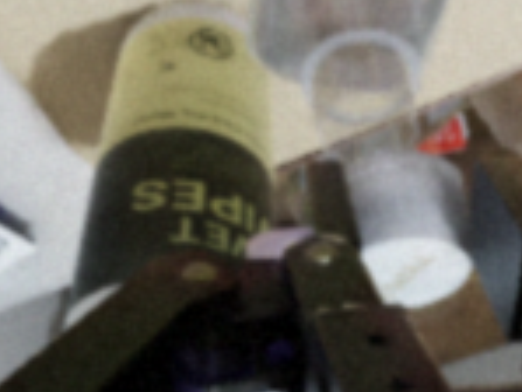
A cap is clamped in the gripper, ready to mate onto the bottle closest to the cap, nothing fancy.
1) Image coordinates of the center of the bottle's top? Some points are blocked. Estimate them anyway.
(368, 130)

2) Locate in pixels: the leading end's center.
(390, 194)

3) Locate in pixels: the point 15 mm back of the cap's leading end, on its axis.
(399, 251)

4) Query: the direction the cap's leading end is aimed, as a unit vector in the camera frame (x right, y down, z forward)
[-0.04, -0.69, 0.72]

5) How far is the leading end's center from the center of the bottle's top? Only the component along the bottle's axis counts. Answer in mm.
25.7 mm

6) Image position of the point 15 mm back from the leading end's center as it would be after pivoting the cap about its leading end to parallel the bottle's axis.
(398, 245)

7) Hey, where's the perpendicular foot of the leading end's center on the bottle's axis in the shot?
(378, 206)

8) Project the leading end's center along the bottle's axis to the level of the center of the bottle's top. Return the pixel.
(379, 118)

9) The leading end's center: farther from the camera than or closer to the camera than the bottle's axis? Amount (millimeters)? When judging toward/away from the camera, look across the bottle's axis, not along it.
3.4 mm closer

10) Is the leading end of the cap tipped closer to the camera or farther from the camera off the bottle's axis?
closer

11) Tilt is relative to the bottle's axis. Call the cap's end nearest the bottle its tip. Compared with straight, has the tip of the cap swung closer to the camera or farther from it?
closer

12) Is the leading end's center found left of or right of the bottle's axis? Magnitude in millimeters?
3.1 mm right

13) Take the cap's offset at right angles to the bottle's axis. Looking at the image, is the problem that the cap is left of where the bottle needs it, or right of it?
It's right of it.
